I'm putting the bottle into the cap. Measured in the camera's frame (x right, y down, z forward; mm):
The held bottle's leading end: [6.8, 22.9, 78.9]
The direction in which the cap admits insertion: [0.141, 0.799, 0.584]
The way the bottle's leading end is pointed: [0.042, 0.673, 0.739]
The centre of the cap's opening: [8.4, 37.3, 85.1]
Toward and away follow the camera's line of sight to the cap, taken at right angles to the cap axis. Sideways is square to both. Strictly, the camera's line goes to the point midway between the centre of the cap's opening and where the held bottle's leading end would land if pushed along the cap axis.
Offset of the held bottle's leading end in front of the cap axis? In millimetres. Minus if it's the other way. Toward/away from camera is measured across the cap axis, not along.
-3.5

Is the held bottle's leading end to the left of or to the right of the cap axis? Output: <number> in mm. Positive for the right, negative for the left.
+0.7

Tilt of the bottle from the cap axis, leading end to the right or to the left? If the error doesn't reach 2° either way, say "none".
Left

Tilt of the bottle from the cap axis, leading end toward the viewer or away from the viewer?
Away
